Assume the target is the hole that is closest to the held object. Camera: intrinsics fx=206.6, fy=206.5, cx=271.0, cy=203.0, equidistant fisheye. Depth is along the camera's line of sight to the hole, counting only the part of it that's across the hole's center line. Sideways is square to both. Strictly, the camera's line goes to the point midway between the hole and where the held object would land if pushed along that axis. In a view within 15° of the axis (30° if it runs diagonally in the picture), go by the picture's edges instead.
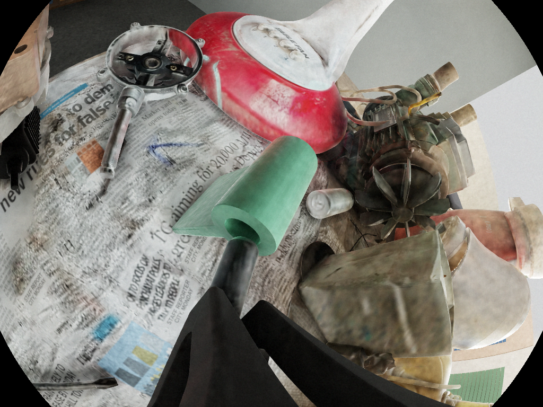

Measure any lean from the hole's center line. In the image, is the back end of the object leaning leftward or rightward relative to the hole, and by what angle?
Rightward, 11°
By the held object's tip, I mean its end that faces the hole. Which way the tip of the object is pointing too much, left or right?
It points too much to the left.
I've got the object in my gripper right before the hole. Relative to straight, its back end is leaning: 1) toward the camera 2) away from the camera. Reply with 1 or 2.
1
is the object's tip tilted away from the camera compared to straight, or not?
yes
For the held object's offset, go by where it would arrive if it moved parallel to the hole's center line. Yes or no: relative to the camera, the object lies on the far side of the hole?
Yes
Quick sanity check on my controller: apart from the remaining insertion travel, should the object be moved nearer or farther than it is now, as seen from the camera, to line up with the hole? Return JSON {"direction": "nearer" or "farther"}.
{"direction": "nearer"}
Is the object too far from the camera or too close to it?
Too far from the camera, by 4.5 mm.
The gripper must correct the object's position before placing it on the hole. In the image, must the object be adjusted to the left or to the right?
To the left
